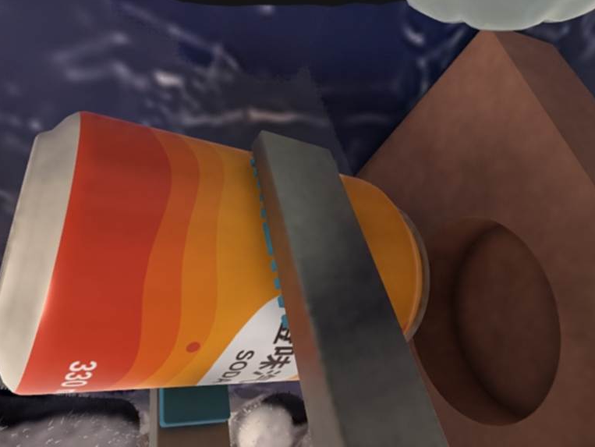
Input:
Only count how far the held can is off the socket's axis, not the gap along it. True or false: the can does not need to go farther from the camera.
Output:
True
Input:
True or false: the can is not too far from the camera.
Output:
False
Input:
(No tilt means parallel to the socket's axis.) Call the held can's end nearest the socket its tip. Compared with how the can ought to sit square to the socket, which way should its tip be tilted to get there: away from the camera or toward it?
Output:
Toward it
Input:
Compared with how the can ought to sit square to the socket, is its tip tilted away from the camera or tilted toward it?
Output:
Away from the camera
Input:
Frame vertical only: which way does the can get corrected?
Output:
Toward the bottom
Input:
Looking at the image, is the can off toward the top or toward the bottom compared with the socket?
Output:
It's off toward the top of the image.
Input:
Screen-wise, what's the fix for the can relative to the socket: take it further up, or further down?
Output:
Take it further down on the screen.
